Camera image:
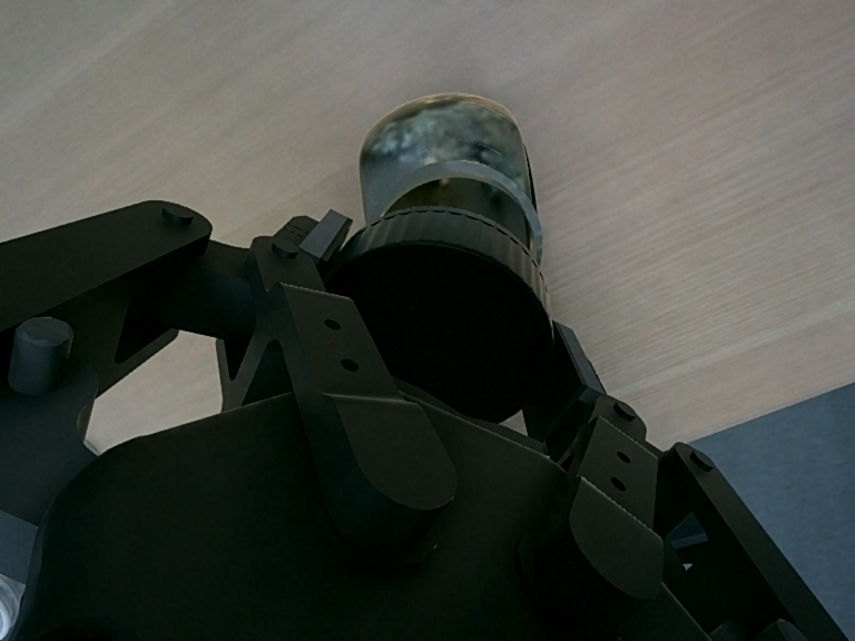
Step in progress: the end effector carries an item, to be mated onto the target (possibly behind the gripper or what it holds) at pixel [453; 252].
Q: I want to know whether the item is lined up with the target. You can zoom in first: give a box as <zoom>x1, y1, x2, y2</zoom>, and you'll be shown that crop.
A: <zoom>230, 130, 620, 520</zoom>
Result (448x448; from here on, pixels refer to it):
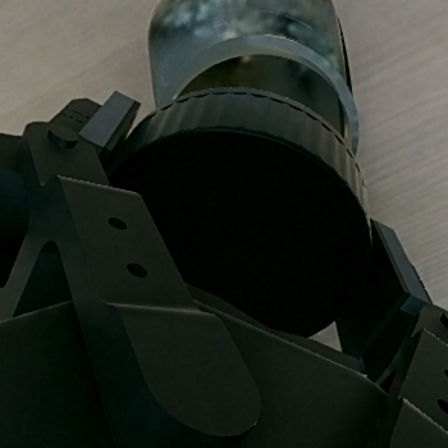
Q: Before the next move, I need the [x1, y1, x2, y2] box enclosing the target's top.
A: [153, 34, 359, 230]
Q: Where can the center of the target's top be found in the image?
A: [256, 140]
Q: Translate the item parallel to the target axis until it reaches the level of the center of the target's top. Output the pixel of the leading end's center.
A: [235, 154]
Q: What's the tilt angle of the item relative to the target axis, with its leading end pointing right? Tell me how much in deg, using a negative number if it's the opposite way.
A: 6
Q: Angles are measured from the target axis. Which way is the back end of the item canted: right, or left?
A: It's canted left.
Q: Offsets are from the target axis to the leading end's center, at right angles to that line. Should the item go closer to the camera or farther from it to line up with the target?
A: Closer
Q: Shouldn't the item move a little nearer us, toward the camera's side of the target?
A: Yes
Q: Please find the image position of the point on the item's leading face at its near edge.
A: [224, 86]
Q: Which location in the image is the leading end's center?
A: [236, 207]
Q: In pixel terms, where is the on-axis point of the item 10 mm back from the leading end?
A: [232, 230]
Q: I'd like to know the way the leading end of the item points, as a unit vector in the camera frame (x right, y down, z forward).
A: [0.10, -0.57, 0.82]
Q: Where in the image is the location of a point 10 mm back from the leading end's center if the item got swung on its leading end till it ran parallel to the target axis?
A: [236, 226]
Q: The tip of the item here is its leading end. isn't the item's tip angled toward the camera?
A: yes
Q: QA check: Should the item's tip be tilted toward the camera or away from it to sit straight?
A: The tip should be tilted 6° away from the camera.
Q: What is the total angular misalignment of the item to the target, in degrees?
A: 9
